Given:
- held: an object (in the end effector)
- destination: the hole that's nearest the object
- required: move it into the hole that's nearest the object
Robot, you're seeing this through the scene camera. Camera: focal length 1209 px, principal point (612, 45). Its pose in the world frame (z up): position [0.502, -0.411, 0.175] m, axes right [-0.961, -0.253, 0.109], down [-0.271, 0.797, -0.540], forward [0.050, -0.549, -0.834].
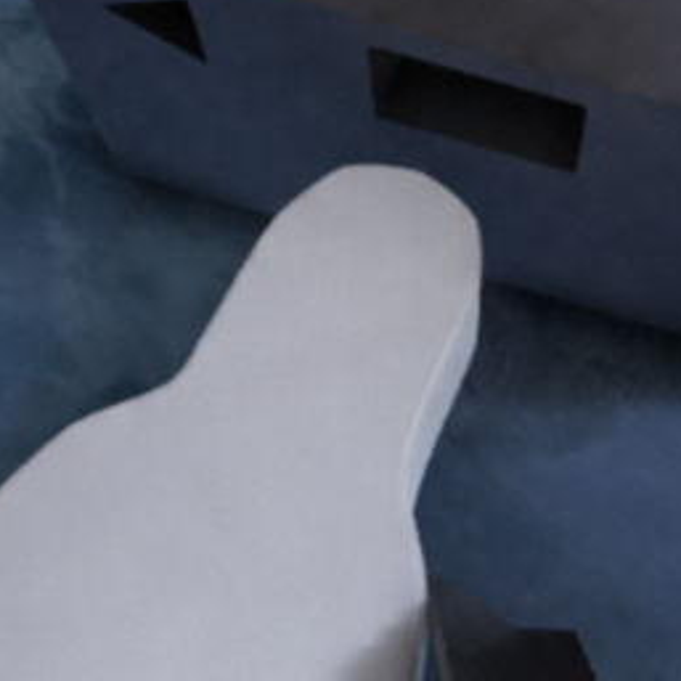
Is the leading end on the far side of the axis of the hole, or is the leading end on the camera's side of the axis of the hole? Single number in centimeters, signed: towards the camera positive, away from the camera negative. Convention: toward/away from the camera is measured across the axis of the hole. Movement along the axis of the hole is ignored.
-0.75

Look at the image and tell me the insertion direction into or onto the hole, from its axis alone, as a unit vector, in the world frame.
[0.00, -1.00, 0.00]

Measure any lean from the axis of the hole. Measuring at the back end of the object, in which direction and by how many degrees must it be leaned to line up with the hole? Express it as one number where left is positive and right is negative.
-6°

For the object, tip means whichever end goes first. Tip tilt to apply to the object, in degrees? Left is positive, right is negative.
+6°

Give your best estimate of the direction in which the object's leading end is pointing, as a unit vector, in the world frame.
[-0.10, -0.99, -0.05]

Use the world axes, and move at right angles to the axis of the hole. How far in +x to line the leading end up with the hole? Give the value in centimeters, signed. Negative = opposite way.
-0.39

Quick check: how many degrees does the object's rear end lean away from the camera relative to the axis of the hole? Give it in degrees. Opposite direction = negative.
-2

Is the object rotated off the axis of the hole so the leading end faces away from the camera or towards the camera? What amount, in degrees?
Away, 2°

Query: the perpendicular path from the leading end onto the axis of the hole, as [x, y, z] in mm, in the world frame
[-3.9, 0.0, 6.9]

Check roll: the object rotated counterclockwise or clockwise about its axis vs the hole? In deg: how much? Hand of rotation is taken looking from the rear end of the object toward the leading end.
Counterclockwise, 1°

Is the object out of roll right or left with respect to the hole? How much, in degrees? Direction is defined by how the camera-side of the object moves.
Left, 1°

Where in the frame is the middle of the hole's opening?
(475, 112)

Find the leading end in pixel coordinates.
(421, 200)

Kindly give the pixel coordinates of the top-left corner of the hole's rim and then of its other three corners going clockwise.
(366, 44), (587, 106), (575, 174), (375, 116)

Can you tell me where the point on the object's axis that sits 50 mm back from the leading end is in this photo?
(235, 549)

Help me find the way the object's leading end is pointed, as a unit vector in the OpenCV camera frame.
[0.34, -0.74, 0.58]

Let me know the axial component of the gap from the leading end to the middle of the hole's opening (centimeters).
1.22 cm

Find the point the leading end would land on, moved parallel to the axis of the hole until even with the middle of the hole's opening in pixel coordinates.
(449, 128)
